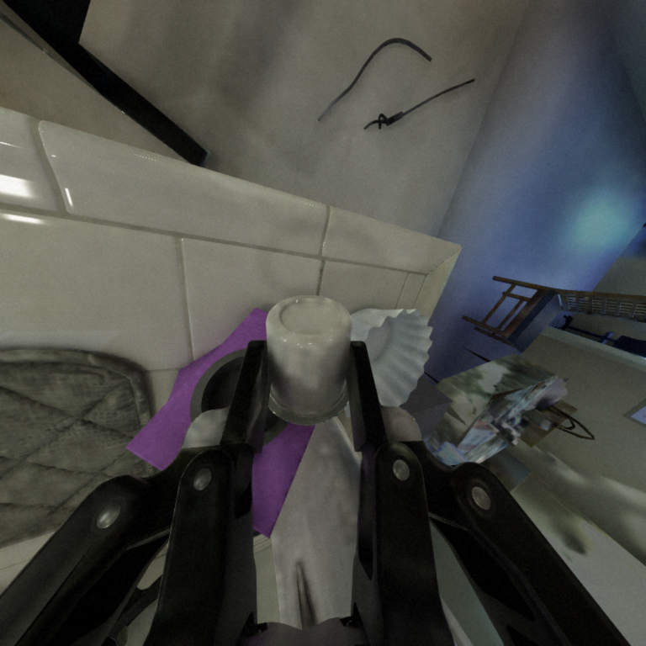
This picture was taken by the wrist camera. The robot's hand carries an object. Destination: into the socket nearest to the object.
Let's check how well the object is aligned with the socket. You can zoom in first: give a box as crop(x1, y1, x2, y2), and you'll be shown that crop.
crop(150, 190, 480, 520)
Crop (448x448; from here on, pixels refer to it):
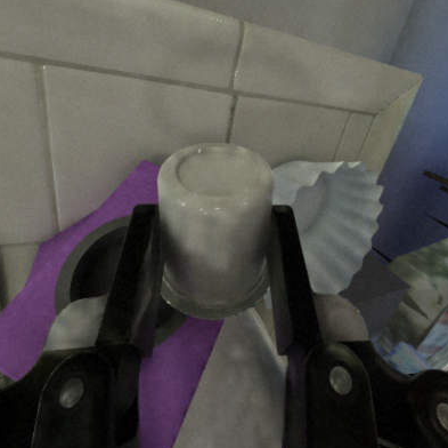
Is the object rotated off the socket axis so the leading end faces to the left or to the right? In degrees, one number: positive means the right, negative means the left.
0
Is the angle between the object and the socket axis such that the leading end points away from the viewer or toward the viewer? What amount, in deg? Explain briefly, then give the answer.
Leading end at (214, 257)
30 mm back along its center line: (216, 204)
If it were straight, that would be at (223, 224)
The difference has a component of 22.3 px away from the viewer
At about 2.73 px/mm, that's 22.3 / 2.73 = 8.2 mm
Its rear end leans asin(8.2 / 30) = 16° that way, so its leading end points toward the viewer
=> 16° toward
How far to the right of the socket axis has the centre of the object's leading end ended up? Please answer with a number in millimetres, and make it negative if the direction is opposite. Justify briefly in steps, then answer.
Leading end at (214, 257), socket at (133, 274)
Gap along the axis ≈ 19.0 mm
Pushed straight in, it lands at (211, 271)
Its miss has a component of 78.1 px to the right
Scale that way ≈ 2.27 px/mm
Offset = 78.1 / 2.27 = 34.4 mm
=> 34.4
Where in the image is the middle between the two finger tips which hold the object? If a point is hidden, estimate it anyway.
(215, 216)
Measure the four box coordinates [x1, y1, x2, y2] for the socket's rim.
[69, 224, 190, 340]
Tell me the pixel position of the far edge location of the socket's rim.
(130, 224)
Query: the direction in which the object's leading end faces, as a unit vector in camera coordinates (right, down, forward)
[-0.07, 0.78, 0.62]
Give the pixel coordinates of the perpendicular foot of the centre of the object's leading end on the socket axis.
(124, 260)
